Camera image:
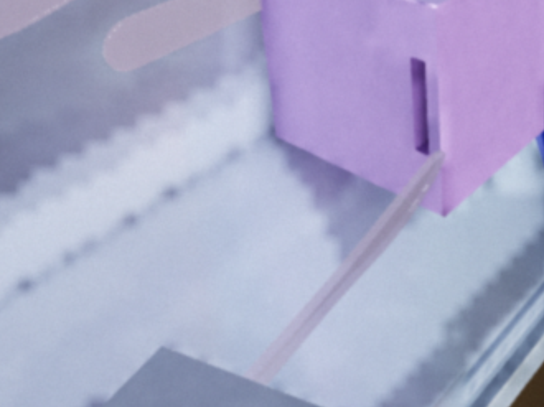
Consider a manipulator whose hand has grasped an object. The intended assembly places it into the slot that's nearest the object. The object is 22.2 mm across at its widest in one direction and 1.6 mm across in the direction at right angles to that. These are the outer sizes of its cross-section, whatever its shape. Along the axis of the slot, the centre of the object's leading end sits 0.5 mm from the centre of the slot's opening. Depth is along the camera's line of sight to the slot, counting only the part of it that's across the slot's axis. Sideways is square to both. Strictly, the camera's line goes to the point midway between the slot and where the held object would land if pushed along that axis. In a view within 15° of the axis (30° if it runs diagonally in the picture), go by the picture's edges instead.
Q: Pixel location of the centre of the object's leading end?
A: [436, 169]
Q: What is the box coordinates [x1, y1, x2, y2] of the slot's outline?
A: [410, 56, 429, 156]
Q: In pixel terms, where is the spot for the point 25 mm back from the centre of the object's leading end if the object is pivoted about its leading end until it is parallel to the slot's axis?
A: [364, 227]
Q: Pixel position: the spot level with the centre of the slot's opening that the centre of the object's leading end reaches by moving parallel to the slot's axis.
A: [437, 168]
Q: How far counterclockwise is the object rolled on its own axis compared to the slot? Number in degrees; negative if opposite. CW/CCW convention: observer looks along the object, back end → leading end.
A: -22
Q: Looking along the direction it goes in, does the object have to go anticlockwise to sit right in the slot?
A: Yes
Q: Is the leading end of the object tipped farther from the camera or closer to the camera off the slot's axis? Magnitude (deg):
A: 16° farther
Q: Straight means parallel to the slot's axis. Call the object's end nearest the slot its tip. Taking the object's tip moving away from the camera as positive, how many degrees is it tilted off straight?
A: 16°
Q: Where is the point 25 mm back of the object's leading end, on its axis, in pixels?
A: [390, 223]
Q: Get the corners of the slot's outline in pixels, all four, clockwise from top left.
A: [410, 56], [425, 61], [429, 156], [414, 149]
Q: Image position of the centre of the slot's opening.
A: [419, 107]
